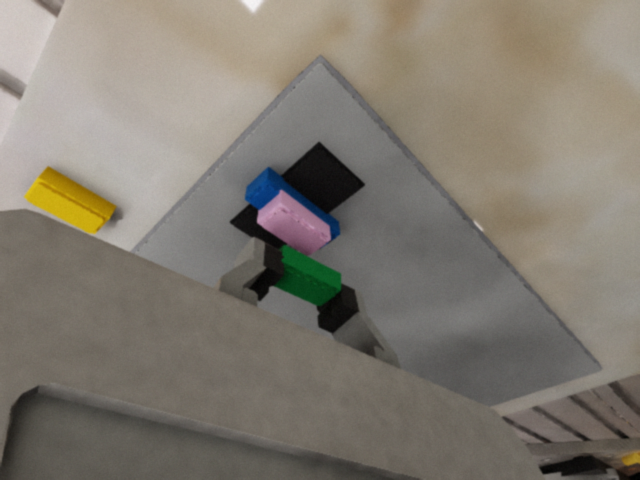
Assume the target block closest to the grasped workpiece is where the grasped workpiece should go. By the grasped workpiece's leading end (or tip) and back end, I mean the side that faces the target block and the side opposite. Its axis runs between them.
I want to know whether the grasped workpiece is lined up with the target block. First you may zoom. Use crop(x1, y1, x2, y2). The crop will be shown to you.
crop(240, 180, 370, 310)
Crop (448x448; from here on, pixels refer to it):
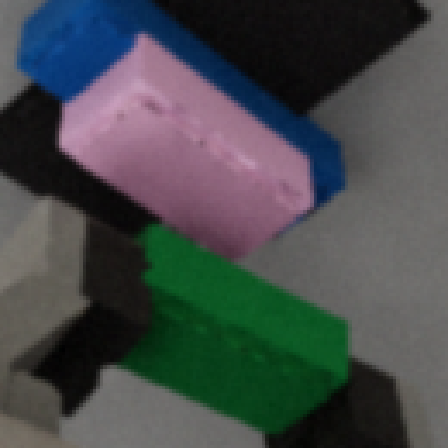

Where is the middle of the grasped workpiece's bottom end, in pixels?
(220, 304)

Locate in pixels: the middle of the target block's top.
(189, 188)

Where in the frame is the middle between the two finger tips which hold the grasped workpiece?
(209, 321)

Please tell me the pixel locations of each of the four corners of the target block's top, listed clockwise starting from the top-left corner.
(66, 157), (140, 96), (304, 216), (231, 267)

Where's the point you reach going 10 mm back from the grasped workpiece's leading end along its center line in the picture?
(214, 364)

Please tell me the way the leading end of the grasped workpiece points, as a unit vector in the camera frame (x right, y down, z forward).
[0.05, -0.73, 0.69]

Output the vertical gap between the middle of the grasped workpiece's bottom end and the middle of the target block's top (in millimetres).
8.6

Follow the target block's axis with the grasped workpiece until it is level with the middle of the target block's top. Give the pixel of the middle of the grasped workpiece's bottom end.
(219, 257)

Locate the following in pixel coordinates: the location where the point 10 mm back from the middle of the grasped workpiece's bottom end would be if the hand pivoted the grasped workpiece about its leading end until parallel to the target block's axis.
(221, 362)

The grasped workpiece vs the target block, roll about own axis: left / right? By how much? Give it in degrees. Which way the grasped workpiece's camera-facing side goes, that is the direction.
10.1° left

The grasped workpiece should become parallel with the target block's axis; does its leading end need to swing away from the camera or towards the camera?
away

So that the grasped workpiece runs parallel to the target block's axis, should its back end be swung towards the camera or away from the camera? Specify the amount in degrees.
2.4° towards

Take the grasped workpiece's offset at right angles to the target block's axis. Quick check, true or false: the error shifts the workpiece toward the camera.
False

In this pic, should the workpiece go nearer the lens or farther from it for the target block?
Nearer

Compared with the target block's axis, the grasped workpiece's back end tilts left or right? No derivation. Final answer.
left

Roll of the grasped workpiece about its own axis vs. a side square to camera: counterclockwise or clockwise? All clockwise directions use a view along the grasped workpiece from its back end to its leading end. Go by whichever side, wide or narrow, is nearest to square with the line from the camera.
clockwise
